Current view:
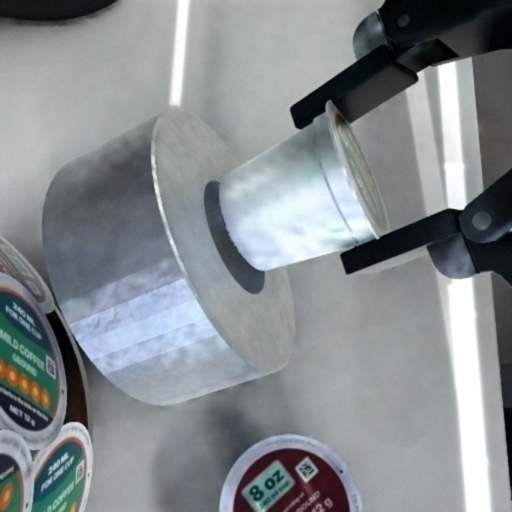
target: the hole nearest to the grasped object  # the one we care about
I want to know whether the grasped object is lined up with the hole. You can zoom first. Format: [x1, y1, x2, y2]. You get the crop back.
[160, 80, 400, 320]
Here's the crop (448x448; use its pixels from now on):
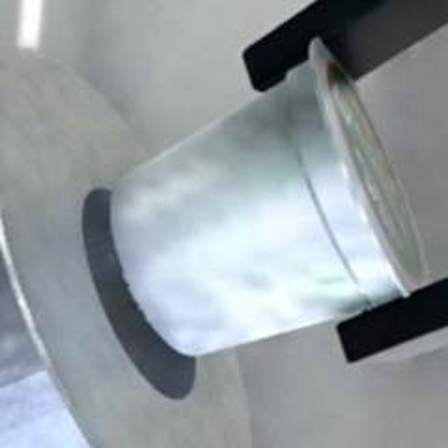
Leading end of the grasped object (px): [155, 269]
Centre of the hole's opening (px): [143, 292]
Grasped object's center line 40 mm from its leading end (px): [353, 185]
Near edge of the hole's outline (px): [103, 310]
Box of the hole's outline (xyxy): [82, 188, 195, 399]
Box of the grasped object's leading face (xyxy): [103, 182, 201, 357]
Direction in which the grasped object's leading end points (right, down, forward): [-0.86, 0.34, 0.38]
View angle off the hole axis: 70°
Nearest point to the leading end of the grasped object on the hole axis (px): [152, 288]
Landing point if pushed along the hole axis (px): [146, 273]
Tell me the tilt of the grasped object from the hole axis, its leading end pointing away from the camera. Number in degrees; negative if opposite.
4
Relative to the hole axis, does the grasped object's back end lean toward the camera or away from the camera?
Toward
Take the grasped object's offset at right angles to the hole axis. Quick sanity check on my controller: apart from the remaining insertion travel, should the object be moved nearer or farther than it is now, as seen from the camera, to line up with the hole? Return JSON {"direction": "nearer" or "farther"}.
{"direction": "nearer"}
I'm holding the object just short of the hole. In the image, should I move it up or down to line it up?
down
